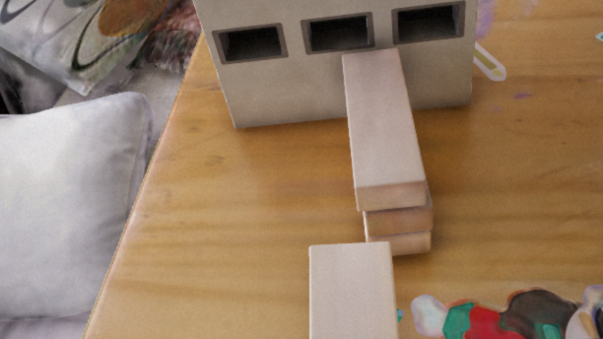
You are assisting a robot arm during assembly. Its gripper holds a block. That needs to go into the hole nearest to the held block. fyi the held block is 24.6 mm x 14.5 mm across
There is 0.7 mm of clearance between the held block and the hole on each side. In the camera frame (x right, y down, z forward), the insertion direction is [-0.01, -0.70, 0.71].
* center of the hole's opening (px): (338, 34)
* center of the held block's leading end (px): (350, 251)
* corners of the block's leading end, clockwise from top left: (308, 244), (390, 240), (390, 258), (313, 262)
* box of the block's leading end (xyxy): [308, 240, 390, 262]
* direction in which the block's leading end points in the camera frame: [-0.01, -0.82, 0.58]
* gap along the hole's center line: 106.8 mm
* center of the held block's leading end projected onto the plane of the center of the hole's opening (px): (338, 45)

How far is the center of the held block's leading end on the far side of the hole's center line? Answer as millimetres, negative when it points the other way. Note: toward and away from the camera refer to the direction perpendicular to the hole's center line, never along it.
6.4

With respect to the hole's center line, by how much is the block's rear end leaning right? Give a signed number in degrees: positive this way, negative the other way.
0

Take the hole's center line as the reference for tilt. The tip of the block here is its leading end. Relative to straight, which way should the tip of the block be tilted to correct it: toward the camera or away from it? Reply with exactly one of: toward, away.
away

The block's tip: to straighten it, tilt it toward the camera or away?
Away, by 10°.

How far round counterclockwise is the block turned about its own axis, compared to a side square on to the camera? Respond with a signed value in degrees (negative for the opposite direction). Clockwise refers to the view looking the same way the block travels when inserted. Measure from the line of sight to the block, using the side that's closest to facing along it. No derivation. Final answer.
2

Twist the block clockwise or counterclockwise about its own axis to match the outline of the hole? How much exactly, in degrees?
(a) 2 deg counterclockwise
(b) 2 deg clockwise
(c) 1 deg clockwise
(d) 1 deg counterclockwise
a
